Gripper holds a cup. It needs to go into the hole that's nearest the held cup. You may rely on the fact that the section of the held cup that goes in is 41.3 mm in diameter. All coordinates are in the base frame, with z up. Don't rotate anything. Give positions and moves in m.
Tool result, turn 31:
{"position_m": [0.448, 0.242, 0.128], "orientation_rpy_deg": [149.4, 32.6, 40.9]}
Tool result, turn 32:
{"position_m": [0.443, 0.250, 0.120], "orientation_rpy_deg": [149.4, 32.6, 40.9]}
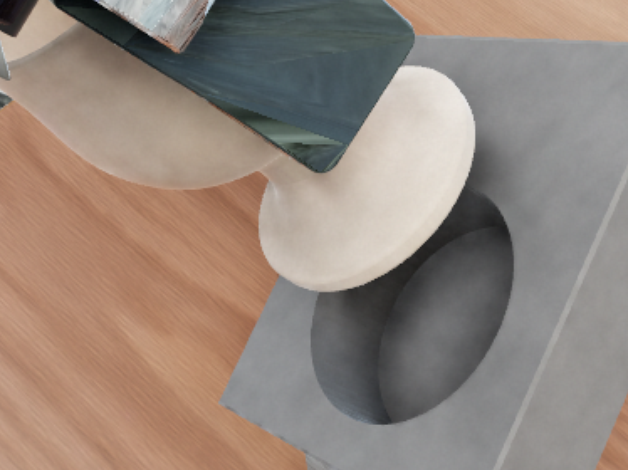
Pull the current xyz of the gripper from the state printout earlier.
[0.443, 0.250, 0.120]
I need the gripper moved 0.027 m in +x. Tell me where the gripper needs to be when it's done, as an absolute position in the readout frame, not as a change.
[0.470, 0.250, 0.120]
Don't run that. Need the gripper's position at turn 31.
[0.448, 0.242, 0.128]
